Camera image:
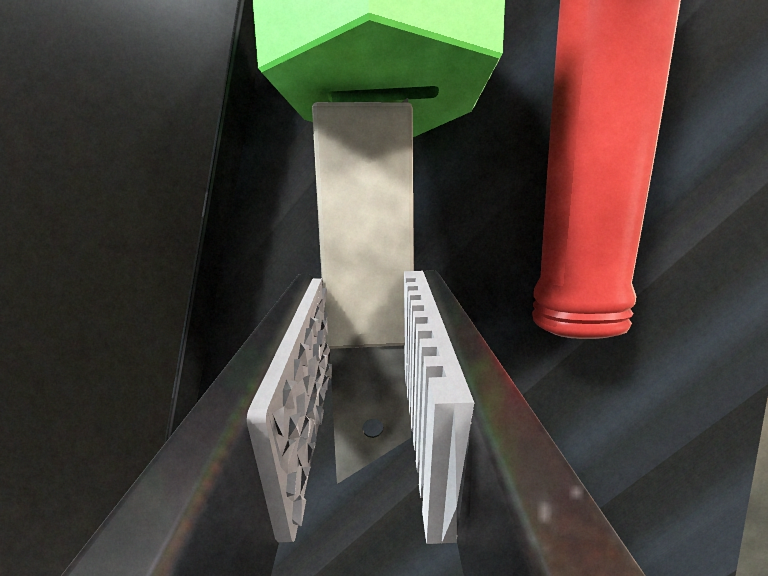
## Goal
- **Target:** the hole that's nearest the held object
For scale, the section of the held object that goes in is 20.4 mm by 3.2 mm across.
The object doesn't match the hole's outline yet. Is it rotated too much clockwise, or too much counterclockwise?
It's rotated too much clockwise.
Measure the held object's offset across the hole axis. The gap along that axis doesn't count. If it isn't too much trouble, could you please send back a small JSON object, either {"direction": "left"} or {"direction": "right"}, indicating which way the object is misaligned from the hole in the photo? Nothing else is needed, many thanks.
{"direction": "left"}
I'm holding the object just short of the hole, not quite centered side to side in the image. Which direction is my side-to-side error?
Leftward.
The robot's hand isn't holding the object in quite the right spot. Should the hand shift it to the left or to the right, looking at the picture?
It should shift it to the right.
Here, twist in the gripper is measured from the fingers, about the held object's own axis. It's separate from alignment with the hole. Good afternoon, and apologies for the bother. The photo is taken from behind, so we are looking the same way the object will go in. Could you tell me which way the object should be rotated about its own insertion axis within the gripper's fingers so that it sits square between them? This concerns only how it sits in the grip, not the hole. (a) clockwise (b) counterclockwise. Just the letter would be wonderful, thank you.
b
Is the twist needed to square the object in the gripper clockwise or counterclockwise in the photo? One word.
counterclockwise
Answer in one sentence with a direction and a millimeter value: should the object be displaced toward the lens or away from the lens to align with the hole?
It should be displaced 3.2 mm away from the lens.
